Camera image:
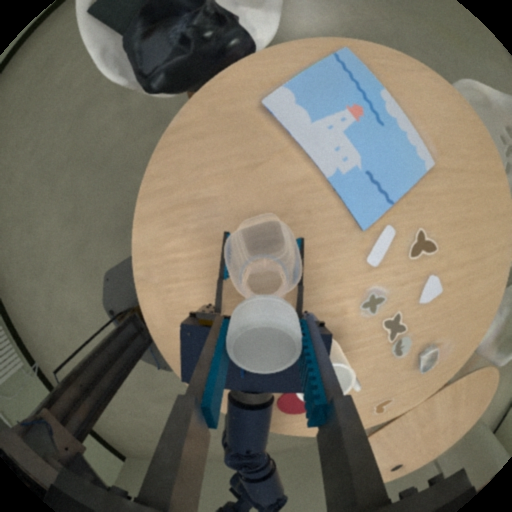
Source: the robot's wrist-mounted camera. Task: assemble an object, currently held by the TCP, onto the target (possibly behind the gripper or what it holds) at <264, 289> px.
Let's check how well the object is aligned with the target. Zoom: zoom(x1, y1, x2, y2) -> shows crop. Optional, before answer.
zoom(210, 230, 330, 350)
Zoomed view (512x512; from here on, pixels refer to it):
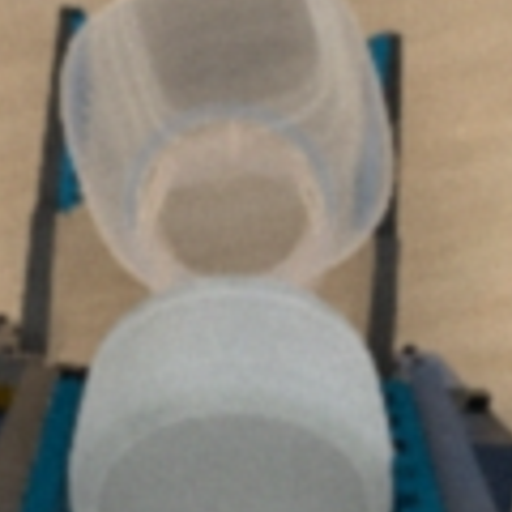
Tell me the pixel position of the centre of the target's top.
[233, 252]
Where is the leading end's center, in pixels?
[232, 388]
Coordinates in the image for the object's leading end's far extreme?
[233, 489]
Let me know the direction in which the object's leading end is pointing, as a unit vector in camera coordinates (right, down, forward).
[0.03, -0.33, 0.94]
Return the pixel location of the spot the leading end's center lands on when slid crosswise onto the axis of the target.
[234, 330]
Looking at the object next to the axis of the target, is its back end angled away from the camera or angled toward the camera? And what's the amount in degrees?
Away, 6°
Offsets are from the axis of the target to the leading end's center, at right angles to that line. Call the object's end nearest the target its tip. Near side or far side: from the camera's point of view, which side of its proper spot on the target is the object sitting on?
Far side
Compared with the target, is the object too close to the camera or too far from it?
Too far
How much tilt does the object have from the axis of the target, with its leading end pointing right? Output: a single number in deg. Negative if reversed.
0
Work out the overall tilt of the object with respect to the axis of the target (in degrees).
6°
